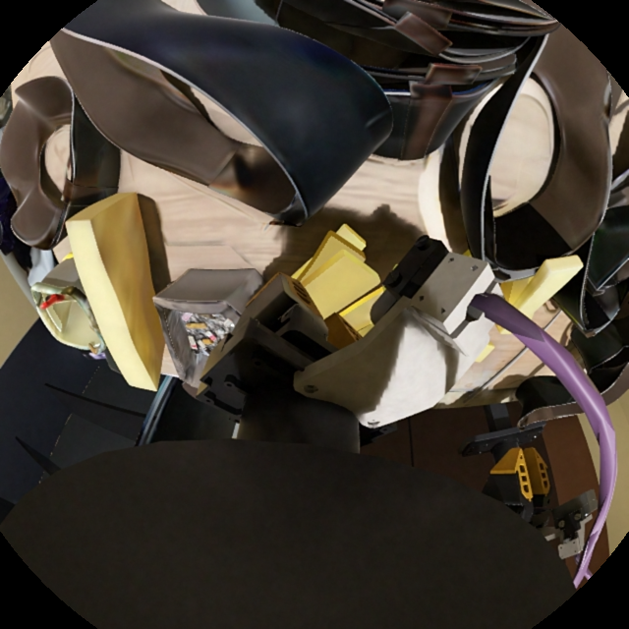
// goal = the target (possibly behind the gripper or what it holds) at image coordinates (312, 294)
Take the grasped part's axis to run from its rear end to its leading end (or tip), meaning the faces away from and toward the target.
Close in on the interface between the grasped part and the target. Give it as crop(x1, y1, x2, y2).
crop(250, 160, 420, 330)
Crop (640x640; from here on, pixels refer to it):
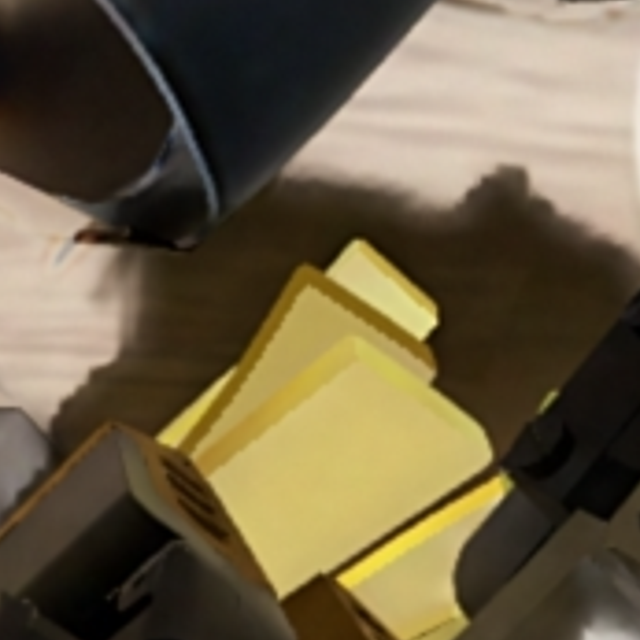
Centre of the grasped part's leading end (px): [235, 518]
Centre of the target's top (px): [236, 504]
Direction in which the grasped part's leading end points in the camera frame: [0.11, -0.67, 0.74]
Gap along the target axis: 8 mm

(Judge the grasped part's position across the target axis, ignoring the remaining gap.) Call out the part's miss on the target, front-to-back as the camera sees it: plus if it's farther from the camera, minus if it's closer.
-3 mm

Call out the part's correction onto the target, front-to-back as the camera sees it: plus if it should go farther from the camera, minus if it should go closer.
+3 mm
